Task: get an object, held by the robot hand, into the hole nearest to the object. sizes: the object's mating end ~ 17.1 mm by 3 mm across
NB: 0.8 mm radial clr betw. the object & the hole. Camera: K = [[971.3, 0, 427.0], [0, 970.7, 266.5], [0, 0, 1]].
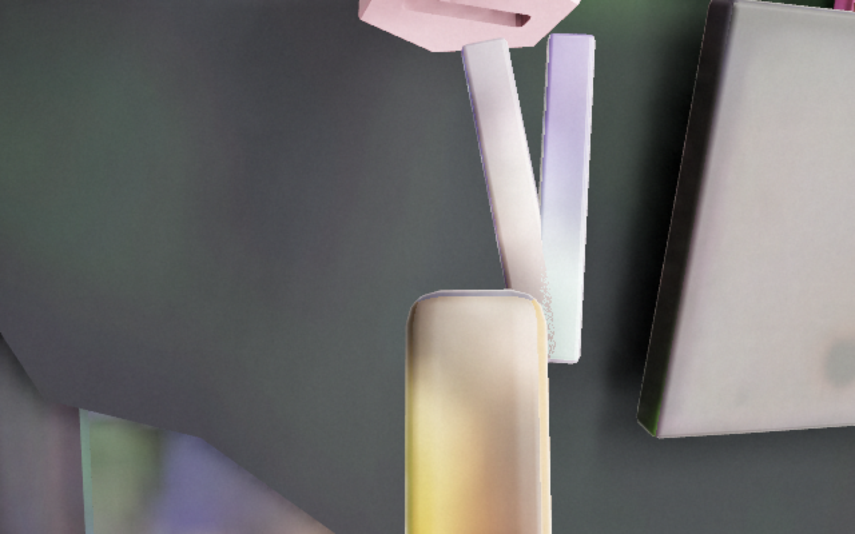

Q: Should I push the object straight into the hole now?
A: No. Roll the object 21° clockwise, as seen from its rear end. Shift the object 8 mm to the left and 11 mm away from the viewer. Then slide it straight in.
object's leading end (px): (528, 36)
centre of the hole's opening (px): (466, 12)
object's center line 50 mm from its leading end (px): (532, 427)
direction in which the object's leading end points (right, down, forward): [0.01, -0.98, 0.18]
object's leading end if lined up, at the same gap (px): (464, 66)
